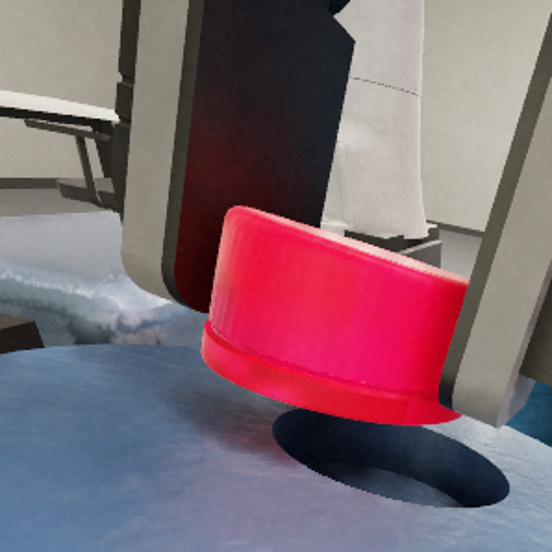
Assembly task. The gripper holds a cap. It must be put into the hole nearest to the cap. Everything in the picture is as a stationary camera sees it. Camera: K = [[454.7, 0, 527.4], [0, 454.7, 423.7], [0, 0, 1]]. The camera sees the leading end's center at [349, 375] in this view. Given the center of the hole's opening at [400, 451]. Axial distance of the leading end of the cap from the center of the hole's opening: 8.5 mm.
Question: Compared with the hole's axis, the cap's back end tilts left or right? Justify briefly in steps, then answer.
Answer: Leading end at [349, 375]
10 mm back along its center line: [366, 300]
If it were straight, that would be at [370, 301]
The difference has a component of 3.8 px left
At about 8.65 px/mm, that's 3.8 / 8.65 = 0.4 mm
Its back end leans asin(0.4 / 10) = 2° that way, so its leading end points right
Answer: left
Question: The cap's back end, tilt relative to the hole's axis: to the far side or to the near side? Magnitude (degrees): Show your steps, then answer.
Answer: If it were straight, the cap would be seen about 78° from end-on
It's seen about 73° from end-on
Its back end leans 78 - 73 = 5° to the near side, so its leading end points to the far side
Answer: near side, 5°
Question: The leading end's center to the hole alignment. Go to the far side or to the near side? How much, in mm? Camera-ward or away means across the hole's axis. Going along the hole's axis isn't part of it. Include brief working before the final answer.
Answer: Leading end at [349, 375], hole at [400, 451]
Gap along the axis ≈ 8.5 mm
Pushed straight in, it lands at [331, 436]
Its miss has a component of 2.8 px to the near side
Scale that way ≈ 2.41 px/mm
Offset = 2.8 / 2.41 = 1.2 mm
Answer: far side, 1.2 mm
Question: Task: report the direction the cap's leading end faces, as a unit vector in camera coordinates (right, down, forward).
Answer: [-0.32, 0.90, 0.28]
